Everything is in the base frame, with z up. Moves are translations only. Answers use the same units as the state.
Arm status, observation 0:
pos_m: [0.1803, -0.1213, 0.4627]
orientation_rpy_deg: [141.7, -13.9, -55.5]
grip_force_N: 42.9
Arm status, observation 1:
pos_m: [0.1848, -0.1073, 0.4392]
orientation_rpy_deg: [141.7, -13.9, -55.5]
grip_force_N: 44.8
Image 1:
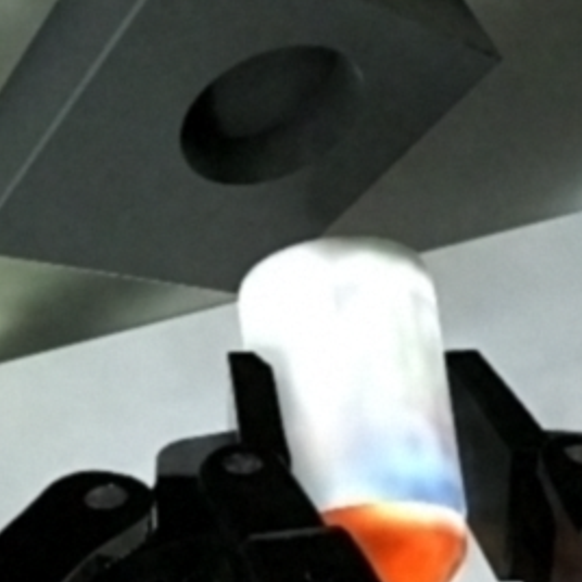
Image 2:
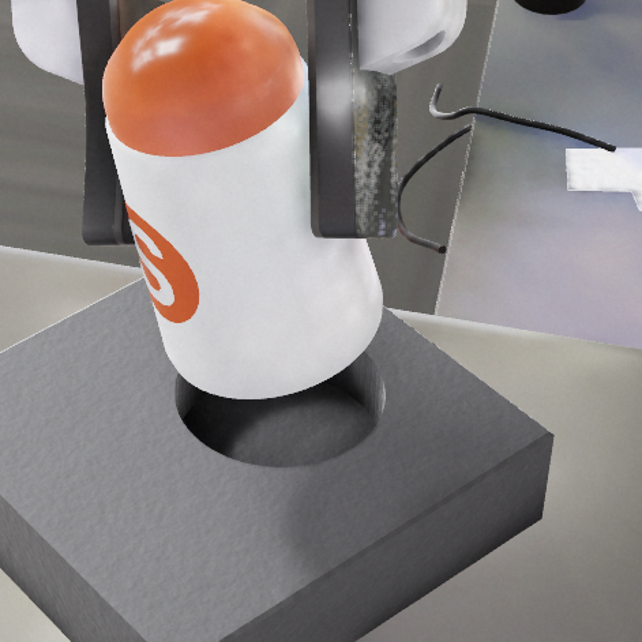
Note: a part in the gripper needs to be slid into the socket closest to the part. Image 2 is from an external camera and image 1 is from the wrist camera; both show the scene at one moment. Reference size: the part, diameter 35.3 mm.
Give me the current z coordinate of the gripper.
0.4392

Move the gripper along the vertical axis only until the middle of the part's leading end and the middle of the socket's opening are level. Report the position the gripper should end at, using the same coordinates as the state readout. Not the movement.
[0.1848, -0.1073, 0.4098]

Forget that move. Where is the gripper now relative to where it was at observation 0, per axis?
[0.0045, 0.0140, -0.0235]

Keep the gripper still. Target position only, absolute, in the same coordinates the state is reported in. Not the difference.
[0.1848, -0.1073, 0.4392]
